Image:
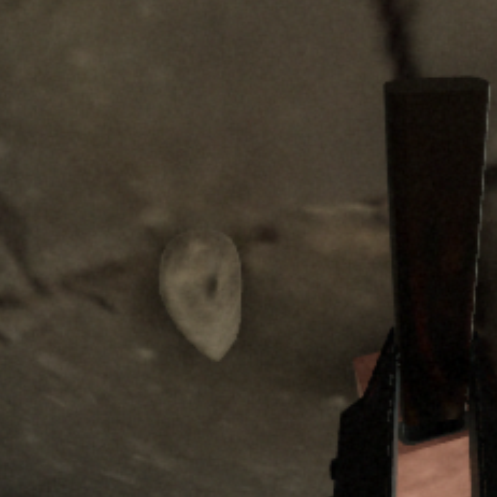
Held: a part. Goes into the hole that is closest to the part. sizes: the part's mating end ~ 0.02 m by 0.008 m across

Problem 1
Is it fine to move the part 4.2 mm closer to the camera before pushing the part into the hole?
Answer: Not yet. That move goes the wrong way. Turn the part 6° counterclockwise, as seen from its rear end. Shift the part 4.2 mm farther from the camera. Then push it straight in.
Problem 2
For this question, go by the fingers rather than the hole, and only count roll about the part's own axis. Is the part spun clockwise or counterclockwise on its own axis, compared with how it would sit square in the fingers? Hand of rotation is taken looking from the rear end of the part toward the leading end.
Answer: Counterclockwise
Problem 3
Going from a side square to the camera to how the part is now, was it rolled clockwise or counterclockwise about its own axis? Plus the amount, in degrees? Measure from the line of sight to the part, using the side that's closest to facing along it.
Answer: 12° counterclockwise
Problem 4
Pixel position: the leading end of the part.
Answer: [433, 411]
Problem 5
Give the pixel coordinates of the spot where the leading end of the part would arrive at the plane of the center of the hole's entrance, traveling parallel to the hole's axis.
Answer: [433, 436]
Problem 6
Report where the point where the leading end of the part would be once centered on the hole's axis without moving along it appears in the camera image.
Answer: [433, 400]
